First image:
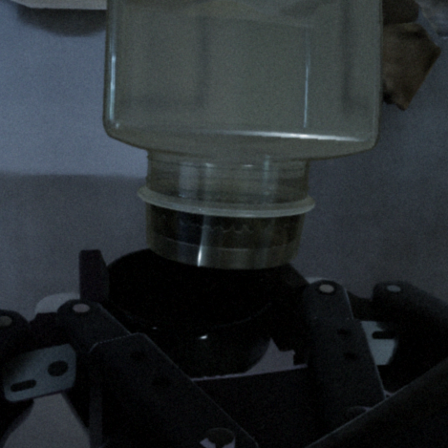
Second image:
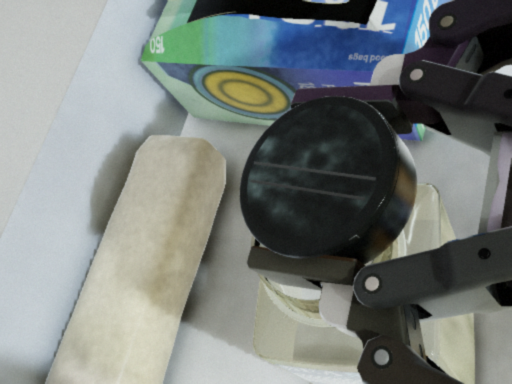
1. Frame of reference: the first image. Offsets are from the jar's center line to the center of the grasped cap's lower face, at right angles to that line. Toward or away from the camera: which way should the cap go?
Away from the camera
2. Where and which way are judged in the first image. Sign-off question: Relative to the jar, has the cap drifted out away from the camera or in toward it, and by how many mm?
In toward the camera, 11 mm
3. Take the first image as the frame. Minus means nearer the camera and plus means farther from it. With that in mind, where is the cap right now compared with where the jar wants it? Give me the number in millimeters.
-11 mm
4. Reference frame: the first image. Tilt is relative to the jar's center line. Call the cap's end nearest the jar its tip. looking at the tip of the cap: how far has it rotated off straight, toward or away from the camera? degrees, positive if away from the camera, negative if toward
-9°
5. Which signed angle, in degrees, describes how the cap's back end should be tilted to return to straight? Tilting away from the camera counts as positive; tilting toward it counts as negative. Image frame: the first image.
-9°
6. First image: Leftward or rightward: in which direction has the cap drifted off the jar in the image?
Leftward
